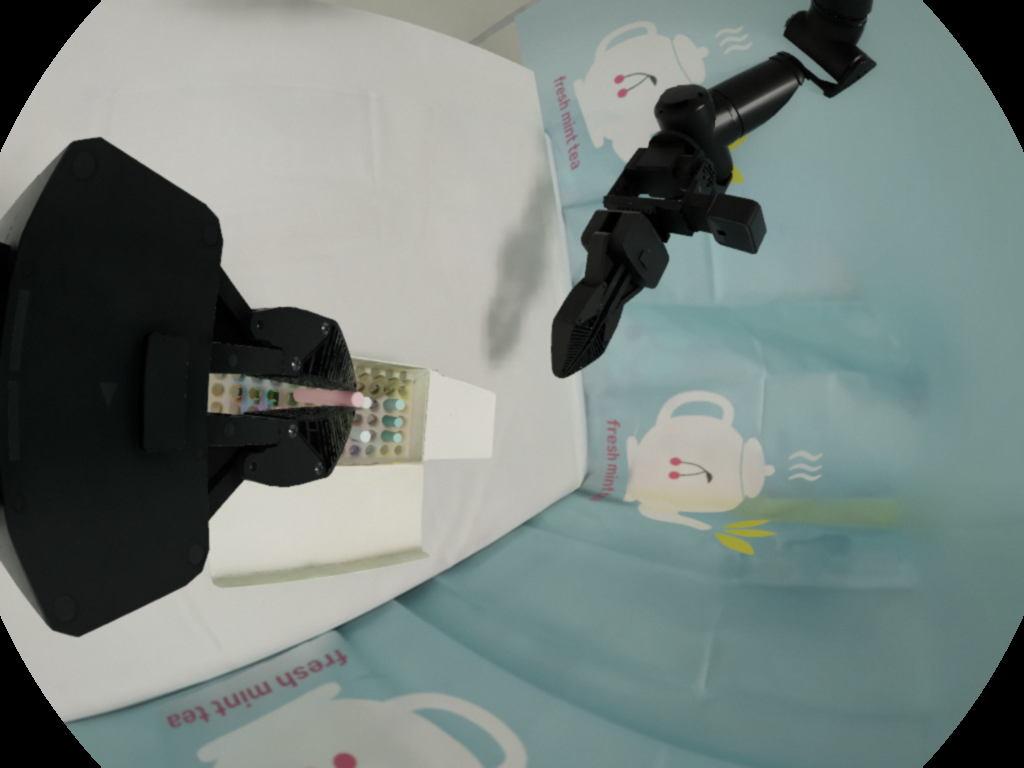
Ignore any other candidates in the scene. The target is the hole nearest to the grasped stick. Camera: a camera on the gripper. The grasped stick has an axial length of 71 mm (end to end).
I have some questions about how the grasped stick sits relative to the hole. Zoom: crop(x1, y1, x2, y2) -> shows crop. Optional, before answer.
crop(250, 350, 350, 450)
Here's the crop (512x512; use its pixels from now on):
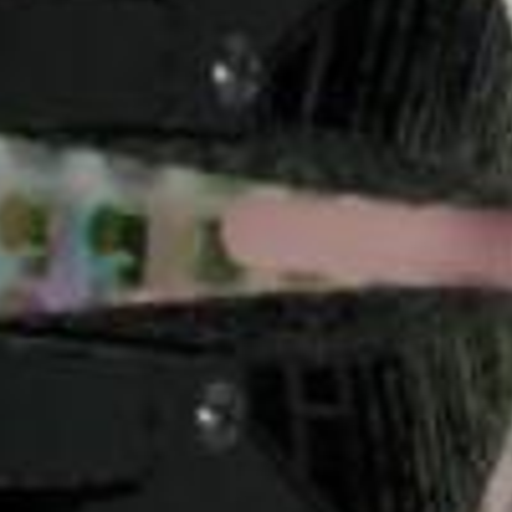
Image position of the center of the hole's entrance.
(210, 241)
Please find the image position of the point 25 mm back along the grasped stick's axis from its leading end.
(340, 239)
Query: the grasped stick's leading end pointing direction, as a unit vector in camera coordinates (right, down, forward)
[-0.84, -0.01, 0.55]
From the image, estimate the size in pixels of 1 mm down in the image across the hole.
7.3
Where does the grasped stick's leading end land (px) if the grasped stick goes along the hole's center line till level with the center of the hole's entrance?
(195, 226)
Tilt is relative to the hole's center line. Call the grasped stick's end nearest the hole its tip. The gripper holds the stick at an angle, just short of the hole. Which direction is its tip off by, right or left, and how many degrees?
Left, 9 degrees
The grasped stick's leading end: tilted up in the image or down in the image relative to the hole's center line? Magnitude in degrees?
0°
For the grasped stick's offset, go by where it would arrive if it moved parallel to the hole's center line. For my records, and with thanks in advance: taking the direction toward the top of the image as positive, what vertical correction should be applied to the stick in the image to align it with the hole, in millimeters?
-2.1 mm
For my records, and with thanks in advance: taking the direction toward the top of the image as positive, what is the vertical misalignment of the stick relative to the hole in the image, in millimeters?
+2.1 mm
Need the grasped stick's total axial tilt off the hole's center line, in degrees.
9
